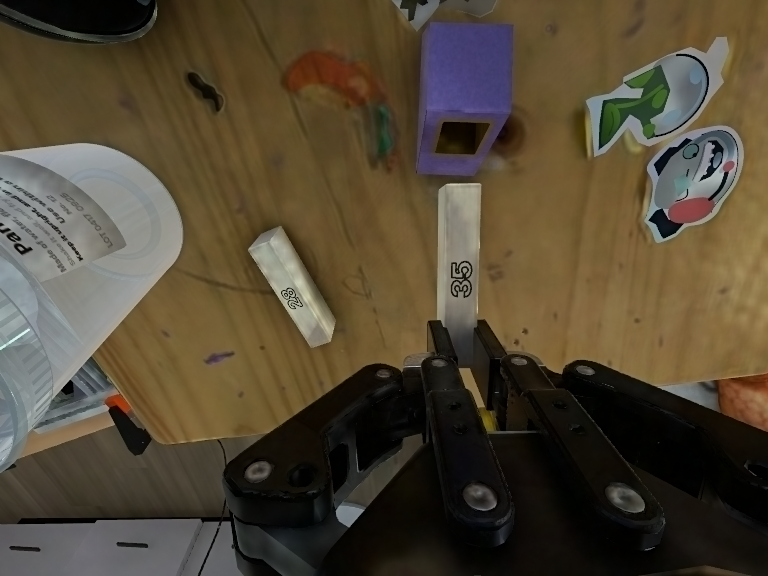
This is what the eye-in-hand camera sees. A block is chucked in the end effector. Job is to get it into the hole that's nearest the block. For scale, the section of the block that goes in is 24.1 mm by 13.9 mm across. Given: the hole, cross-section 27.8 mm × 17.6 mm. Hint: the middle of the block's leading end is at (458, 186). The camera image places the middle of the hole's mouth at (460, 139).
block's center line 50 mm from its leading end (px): (456, 303)
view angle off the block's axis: 85°
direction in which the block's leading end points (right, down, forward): [-0.01, -0.99, -0.17]

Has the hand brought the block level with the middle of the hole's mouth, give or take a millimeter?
no
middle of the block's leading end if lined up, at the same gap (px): (458, 182)
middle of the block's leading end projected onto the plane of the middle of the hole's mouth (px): (459, 143)

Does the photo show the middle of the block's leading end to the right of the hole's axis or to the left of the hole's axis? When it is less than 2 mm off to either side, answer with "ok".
ok

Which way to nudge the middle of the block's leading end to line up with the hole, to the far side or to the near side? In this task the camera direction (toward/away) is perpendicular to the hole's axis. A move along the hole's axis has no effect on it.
near side

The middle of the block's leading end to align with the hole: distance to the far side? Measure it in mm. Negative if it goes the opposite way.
-4.0

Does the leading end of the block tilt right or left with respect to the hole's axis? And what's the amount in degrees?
left, 1°

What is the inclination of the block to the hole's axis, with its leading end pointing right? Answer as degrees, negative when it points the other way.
-1

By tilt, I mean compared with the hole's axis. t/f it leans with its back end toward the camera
false

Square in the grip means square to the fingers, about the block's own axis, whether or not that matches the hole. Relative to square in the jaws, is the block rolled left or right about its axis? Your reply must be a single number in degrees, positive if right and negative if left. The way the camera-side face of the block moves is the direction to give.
0
